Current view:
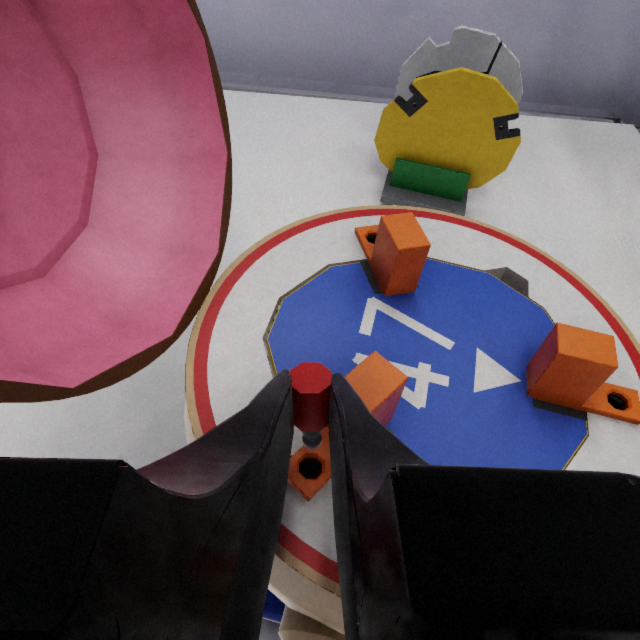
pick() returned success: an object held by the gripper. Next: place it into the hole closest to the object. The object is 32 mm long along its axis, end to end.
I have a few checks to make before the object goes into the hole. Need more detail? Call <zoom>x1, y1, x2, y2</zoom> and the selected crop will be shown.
<zoom>260, 350, 420, 510</zoom>
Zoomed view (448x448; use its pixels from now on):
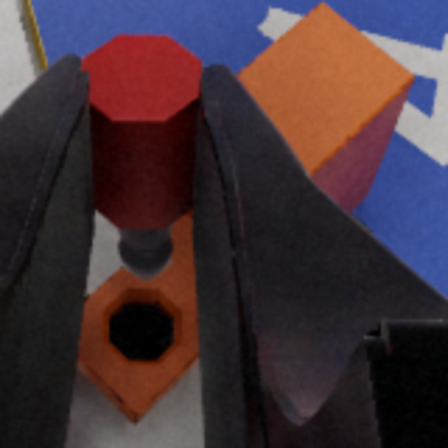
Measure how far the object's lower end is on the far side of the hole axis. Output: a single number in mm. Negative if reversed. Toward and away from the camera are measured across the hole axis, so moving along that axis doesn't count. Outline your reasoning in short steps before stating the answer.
Bottom at (146, 273), hole at (142, 326)
Gap along the axis ≈ 9.3 mm
Pushed straight in, it lands at (140, 307)
Its miss has a component of 17.6 px farther from the camera
Scale that way ≈ 8.15 px/mm
Offset = 17.6 / 8.15 = 2.2 mm
So: 2.2
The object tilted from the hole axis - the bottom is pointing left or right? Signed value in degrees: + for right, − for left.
7
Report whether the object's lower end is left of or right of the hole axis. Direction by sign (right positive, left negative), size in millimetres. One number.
-0.6
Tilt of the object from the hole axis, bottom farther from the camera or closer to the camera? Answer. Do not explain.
closer
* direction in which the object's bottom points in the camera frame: [0.01, 0.77, 0.64]
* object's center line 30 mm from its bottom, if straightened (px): (170, 136)
